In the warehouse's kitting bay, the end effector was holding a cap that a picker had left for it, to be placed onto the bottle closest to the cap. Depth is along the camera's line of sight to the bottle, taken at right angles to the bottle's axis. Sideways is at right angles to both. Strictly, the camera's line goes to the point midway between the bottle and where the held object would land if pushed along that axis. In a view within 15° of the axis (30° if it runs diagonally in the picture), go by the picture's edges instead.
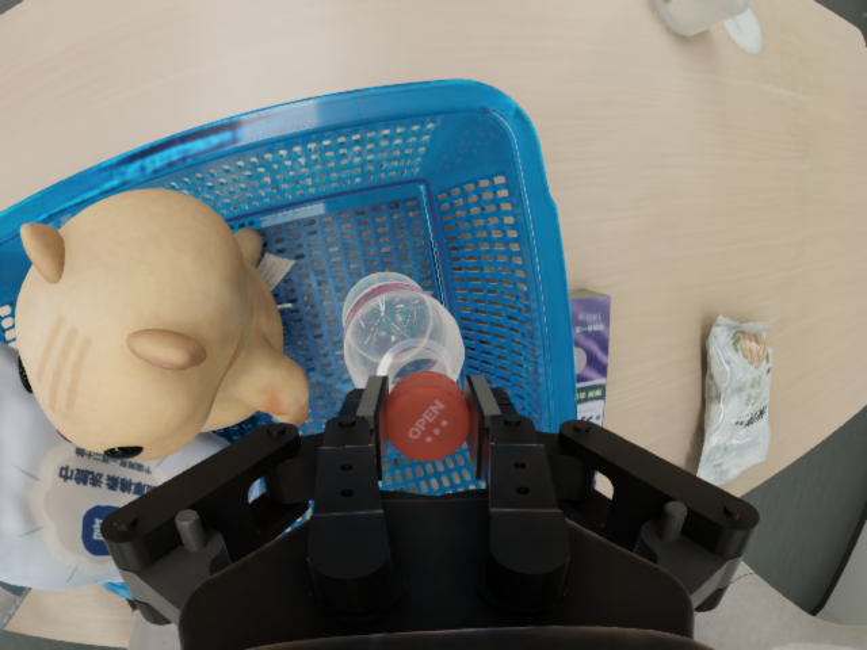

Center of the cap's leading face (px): (426, 409)
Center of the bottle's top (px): (417, 378)
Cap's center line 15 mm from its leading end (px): (427, 426)
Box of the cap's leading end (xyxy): [386, 370, 466, 444]
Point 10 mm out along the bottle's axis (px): (421, 387)
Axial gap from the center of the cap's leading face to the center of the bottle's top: 18.2 mm
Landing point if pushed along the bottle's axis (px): (418, 391)
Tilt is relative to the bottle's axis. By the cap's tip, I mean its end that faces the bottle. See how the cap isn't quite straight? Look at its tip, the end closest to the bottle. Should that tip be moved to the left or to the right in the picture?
Left
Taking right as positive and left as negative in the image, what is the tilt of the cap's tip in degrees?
8°
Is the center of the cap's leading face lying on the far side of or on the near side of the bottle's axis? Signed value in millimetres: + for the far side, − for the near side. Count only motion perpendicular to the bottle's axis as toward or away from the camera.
5.2
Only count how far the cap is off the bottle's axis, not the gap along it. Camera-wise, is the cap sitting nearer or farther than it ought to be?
farther
